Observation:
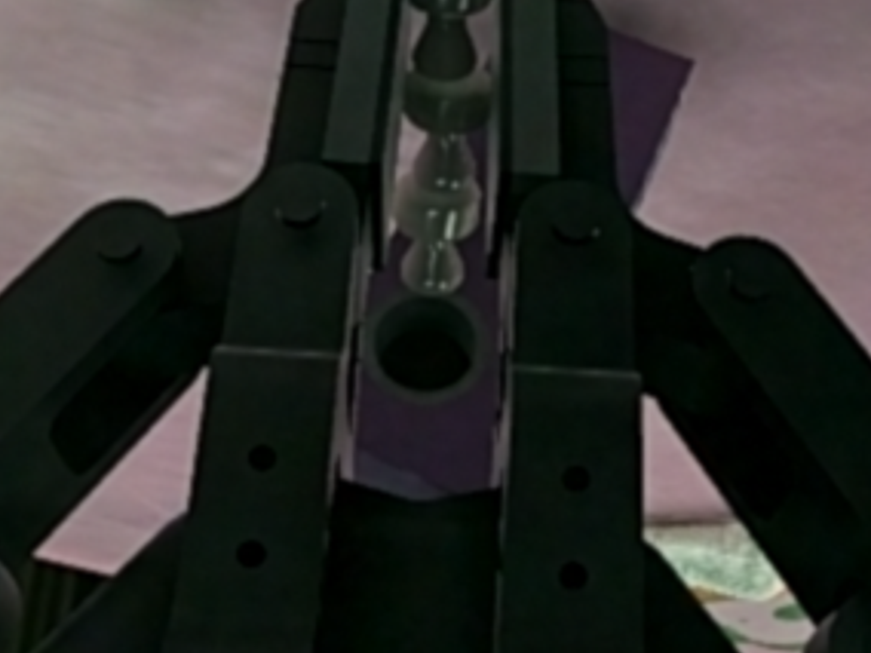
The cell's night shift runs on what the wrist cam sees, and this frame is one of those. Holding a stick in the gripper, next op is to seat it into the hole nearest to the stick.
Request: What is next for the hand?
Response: Tilt the stick's tail end 31 degrees nearer to the camera, pivoting on its leading end. Shift the stick 4.9 mm further from the camera. Then push it straight in.
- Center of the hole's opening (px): (425,343)
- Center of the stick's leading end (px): (431,282)
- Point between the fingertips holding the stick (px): (450,33)
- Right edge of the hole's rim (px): (477,344)
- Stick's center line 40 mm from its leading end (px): (445,22)
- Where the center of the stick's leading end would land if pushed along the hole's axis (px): (427,370)
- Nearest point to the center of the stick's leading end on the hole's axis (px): (428,251)
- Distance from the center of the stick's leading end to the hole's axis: 4.9 mm
